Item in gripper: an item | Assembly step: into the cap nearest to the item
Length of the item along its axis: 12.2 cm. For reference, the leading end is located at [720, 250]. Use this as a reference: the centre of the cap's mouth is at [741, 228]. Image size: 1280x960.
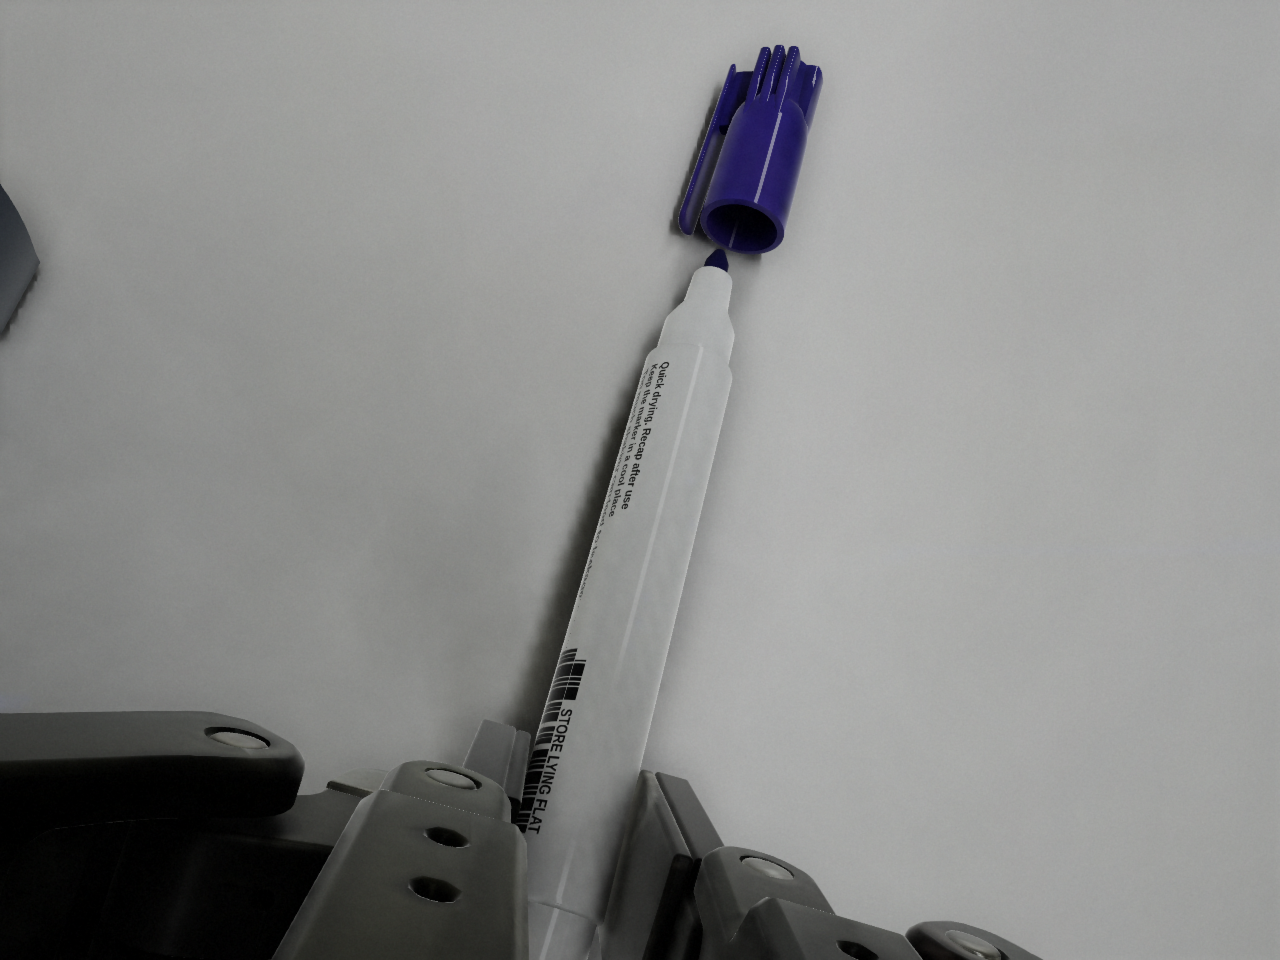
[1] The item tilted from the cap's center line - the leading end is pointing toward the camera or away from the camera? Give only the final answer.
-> away
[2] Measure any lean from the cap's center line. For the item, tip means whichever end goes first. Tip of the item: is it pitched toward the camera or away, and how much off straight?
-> Away, 9°
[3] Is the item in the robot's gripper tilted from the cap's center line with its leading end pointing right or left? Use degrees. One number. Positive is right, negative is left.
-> -1
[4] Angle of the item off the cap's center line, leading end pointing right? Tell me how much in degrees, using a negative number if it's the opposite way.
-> -1
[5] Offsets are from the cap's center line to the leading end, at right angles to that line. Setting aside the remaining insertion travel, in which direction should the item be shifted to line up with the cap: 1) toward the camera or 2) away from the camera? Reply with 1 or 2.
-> 1
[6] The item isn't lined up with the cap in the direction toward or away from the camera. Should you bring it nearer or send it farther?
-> Nearer
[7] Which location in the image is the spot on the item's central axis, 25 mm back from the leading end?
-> [692, 355]
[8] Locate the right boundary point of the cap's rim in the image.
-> [776, 238]
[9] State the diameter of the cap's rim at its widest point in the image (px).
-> 73
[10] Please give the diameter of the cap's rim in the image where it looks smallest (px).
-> 45
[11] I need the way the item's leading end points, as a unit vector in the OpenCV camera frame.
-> [0.23, -0.83, 0.50]
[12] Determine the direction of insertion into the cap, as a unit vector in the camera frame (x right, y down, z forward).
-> [0.27, -0.89, 0.36]
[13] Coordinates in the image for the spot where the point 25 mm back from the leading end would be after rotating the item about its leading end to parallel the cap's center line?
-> [686, 366]
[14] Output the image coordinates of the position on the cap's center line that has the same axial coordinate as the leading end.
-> [736, 246]
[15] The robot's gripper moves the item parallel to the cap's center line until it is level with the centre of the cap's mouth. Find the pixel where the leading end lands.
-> [725, 232]
